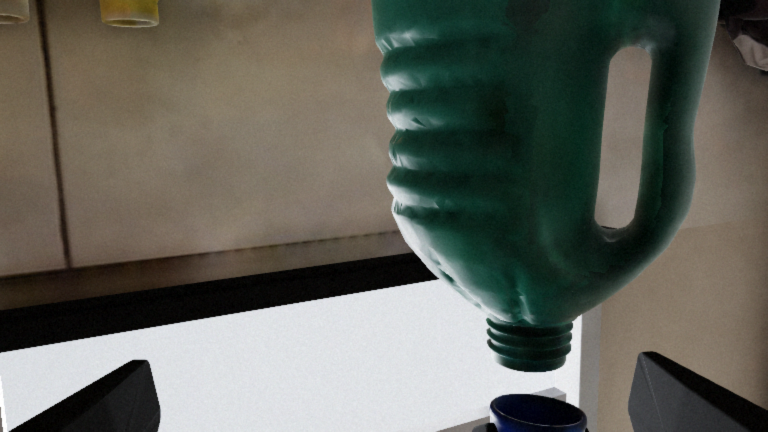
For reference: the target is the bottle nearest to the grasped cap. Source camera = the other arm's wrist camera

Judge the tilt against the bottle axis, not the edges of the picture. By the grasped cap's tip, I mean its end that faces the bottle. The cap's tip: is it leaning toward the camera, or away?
away

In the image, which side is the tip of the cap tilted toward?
Right

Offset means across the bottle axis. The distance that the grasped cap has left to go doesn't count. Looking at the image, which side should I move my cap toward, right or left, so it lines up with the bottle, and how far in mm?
Left, 3.8 mm

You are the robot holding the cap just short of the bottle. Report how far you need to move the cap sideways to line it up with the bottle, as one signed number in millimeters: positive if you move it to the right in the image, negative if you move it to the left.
-3.8 mm

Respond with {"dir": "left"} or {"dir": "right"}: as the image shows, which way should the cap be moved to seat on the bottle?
{"dir": "left"}

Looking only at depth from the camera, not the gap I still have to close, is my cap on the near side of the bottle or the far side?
It's on the near side.

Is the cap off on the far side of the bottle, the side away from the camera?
No
